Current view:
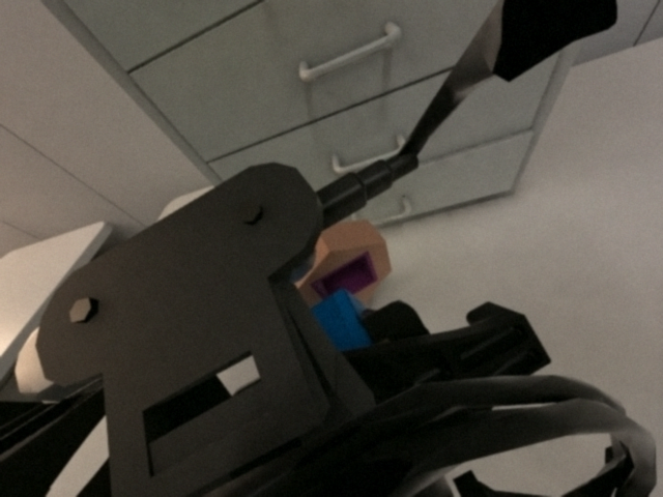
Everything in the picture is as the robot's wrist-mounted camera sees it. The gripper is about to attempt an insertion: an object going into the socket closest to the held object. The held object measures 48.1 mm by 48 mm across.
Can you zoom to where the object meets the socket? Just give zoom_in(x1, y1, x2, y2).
zoom_in(250, 180, 450, 380)
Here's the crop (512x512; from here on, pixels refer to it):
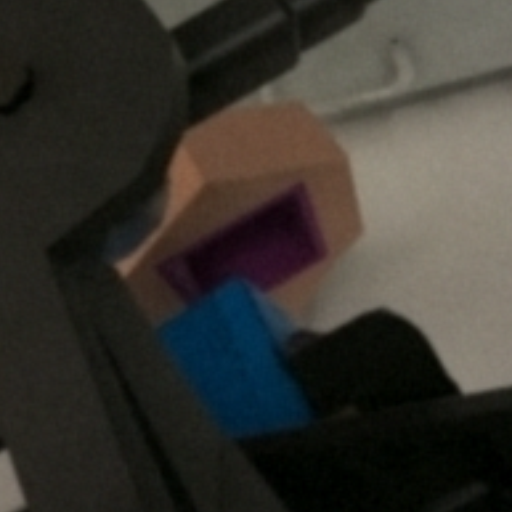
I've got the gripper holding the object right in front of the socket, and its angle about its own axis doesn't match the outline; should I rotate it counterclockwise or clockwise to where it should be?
Rotate it 8° clockwise.
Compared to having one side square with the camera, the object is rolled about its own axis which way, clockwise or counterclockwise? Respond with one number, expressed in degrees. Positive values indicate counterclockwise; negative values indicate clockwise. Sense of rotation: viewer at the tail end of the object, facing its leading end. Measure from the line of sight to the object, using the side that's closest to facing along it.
17
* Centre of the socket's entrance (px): [250, 261]
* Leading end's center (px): [204, 332]
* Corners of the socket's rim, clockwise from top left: [167, 266], [295, 192], [319, 257], [212, 319]
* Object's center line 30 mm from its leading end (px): [243, 419]
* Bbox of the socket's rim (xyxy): [167, 192, 319, 319]
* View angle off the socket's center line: 60 degrees
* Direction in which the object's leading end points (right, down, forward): [-0.40, -0.72, 0.57]
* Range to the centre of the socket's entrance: 20.8 cm
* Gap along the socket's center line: 19.3 mm
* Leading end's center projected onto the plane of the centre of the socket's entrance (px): [183, 285]
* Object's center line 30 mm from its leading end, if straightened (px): [243, 417]
